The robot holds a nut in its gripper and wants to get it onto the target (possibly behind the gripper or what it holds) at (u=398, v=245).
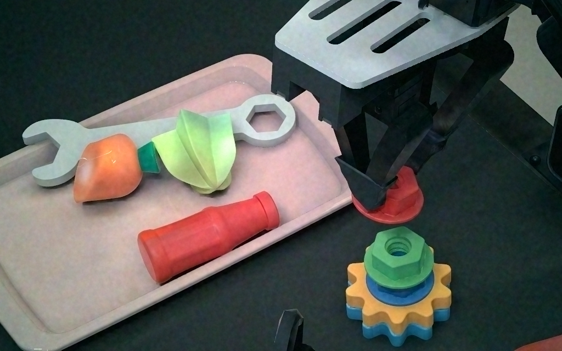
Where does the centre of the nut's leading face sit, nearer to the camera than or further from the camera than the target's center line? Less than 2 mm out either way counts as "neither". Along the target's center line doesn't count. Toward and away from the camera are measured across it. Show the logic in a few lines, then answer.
Bottom at (387, 198), target at (398, 245)
Gap along the axis ≈ 26.3 mm
Pushed straight on, it lands at (388, 234)
Its miss has a component of 11.1 px further from the camera
Scale that way ≈ 1.54 px/mm
Offset = 11.1 / 1.54 = 7.2 mm
Final answer: further
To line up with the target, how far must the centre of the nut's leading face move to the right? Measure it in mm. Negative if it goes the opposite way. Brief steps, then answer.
Bottom at (387, 198), target at (398, 245)
Gap along the axis ≈ 26.3 mm
Pushed straight on, it lands at (388, 234)
Its miss has a component of 9.5 px to the left
Scale that way ≈ 2.05 px/mm
Offset = 9.5 / 2.05 = 4.6 mm
Final answer: +4.6
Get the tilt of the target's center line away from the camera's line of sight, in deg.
41
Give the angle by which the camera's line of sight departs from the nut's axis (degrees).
46
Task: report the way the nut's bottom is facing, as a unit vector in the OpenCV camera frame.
[-0.08, 0.71, 0.70]
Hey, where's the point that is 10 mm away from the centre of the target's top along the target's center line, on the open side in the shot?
(398, 232)
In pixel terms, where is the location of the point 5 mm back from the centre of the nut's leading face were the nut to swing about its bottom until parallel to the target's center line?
(386, 191)
